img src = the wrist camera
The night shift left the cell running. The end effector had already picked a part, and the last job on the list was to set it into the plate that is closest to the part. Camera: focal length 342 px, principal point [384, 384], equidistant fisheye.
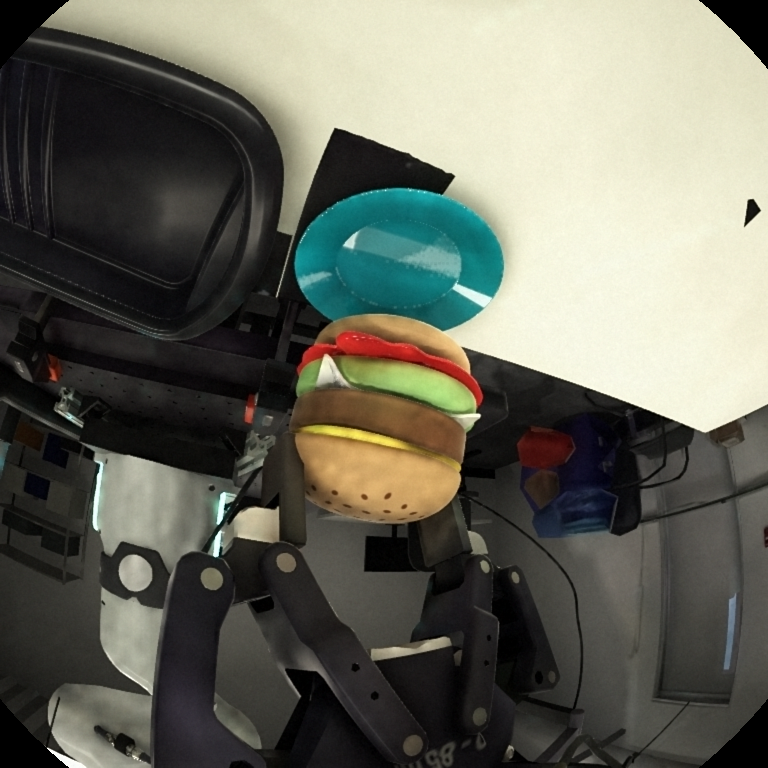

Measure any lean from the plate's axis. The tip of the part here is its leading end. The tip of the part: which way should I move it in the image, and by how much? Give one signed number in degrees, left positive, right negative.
8.7°

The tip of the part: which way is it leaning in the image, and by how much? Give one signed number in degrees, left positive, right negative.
-8.7°

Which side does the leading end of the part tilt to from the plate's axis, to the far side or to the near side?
Near side

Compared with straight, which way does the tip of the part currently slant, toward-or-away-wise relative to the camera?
Toward the camera

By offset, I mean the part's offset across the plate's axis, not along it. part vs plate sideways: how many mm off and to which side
1.8 mm, left

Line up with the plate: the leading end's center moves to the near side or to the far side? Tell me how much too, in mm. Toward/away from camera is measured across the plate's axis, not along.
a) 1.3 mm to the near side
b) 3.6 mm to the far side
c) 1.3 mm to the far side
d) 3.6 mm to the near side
d

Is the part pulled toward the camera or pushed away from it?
pushed

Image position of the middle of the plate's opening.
[400, 278]

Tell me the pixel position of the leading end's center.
[394, 350]

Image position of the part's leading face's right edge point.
[464, 363]

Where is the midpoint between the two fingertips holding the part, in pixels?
[363, 455]

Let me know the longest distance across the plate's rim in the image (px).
196 px

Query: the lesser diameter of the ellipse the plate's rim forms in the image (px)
138 px

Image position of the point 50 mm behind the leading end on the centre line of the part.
[369, 469]

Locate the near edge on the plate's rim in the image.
[402, 194]

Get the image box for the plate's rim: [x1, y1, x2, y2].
[301, 195, 497, 334]

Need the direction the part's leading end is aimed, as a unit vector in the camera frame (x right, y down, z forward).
[0.19, -0.92, 0.35]

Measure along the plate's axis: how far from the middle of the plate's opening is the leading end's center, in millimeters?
38.7 mm

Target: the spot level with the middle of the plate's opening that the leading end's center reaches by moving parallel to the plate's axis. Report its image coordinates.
[396, 283]
